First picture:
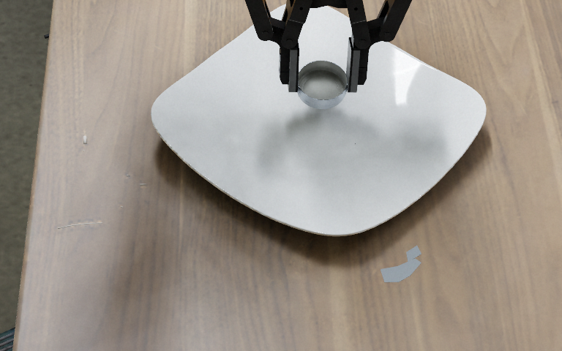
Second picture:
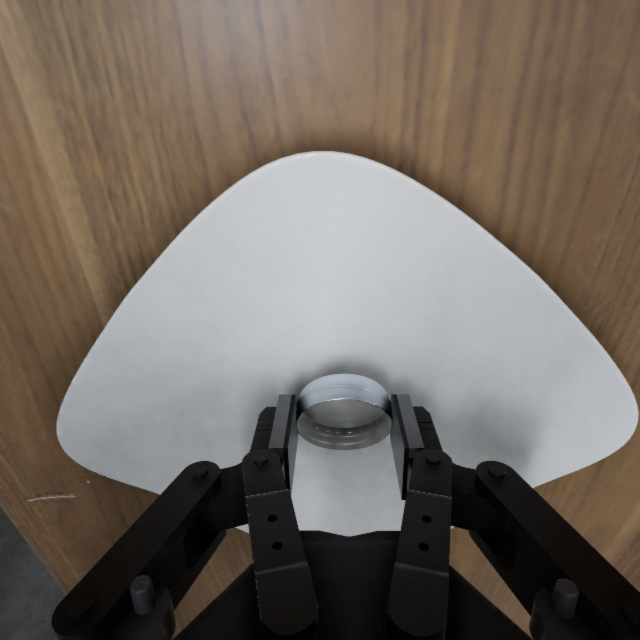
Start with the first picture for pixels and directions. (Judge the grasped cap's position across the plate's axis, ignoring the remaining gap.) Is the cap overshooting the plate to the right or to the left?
left

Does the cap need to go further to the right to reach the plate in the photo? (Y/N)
Y

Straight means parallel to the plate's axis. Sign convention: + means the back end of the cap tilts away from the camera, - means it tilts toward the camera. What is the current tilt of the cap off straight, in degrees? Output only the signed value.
-9

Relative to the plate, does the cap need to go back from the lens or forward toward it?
Forward toward the lens, 20.9 mm.
